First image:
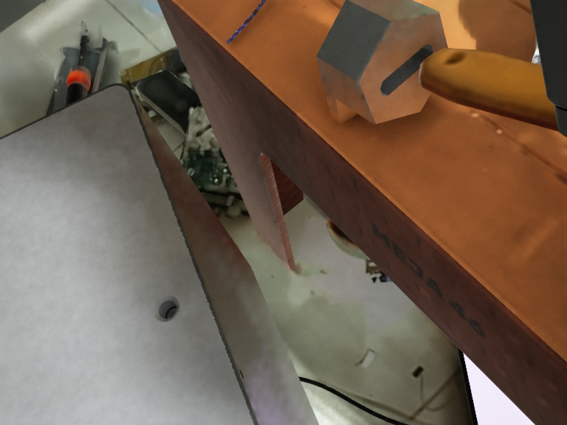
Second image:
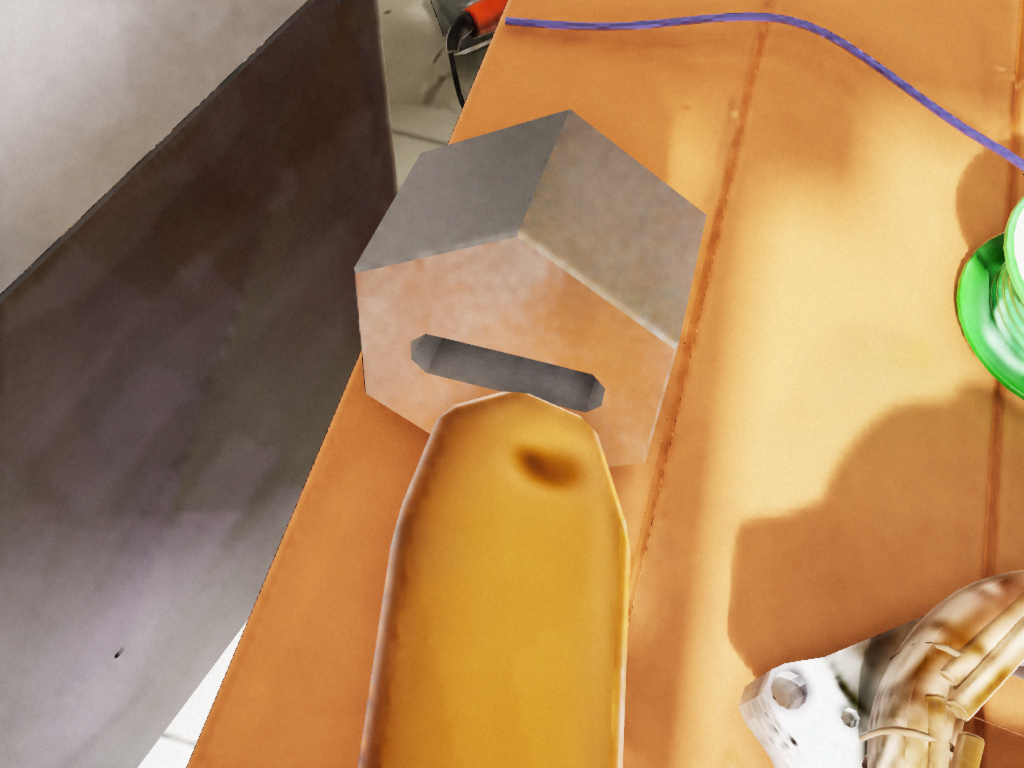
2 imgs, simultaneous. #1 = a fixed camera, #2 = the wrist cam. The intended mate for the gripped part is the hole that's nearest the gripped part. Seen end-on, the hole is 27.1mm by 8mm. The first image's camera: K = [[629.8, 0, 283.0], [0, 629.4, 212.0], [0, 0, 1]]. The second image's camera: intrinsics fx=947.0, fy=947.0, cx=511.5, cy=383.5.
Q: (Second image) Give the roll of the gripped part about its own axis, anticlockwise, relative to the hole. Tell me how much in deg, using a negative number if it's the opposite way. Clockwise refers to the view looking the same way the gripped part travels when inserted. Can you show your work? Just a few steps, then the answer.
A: Across its leading end, its midline runs from (491, 392) to (574, 413)
Matched to the hole, that would run from (490, 397) to (576, 408)
So it's rolled about 10° clockwise
Answer: -10

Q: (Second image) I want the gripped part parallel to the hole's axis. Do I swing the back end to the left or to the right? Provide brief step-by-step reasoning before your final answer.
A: Leading end at (533, 403)
30 mm back along its center line: (505, 615)
If it were straight, that would be at (463, 607)
The difference has a component of 42.2 px to the right
At about 9.36 px/mm, that's 42.2 / 9.36 = 4.5 mm
Its back end leans asin(4.5 / 30) = 9° that way, so its leading end points to the left
Answer: Left

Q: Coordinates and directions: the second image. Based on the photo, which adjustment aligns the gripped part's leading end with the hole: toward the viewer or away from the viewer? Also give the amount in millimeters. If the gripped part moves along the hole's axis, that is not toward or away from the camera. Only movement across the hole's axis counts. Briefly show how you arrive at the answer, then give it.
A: The second image: leading end at (533, 403), hole at (505, 373)
The first image: leading end at (426, 61), hole at (406, 70)
Let g be the gap along the axis, d the offset away from the second image's camera, and s the offset to the right in the second image
s ≈ 4.7 mm
In the second image it looks 2.3 mm out along the axis: 0.76 g + 0.65 d - 0.02 s = 2.3
In the first image it looks -6.2 mm across the axis (down is positive): 0.63 d - 0.77 s = -6.2
Solving: g = 6.7 mm, d = -4.1 mm
Answer: 4.1 mm away

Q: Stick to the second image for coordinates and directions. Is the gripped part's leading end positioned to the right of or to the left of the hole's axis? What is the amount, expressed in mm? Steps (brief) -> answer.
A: Leading end at (533, 403), hole at (505, 373)
Gap along the axis ≈ 6.6 mm
Pushed straight in, it lands at (545, 366)
Its miss has a component of 35.2 px to the right
Scale that way ≈ 7.48 px/mm
Offset = 35.2 / 7.48 = 4.7 mm
Answer: 4.7 mm right
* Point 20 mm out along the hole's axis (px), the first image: (443, 89)
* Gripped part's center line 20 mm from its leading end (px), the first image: (470, 75)
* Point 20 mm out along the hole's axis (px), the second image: (461, 490)
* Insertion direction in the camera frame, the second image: [0.26, -0.72, 0.64]
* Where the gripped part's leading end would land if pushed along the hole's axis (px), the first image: (414, 55)
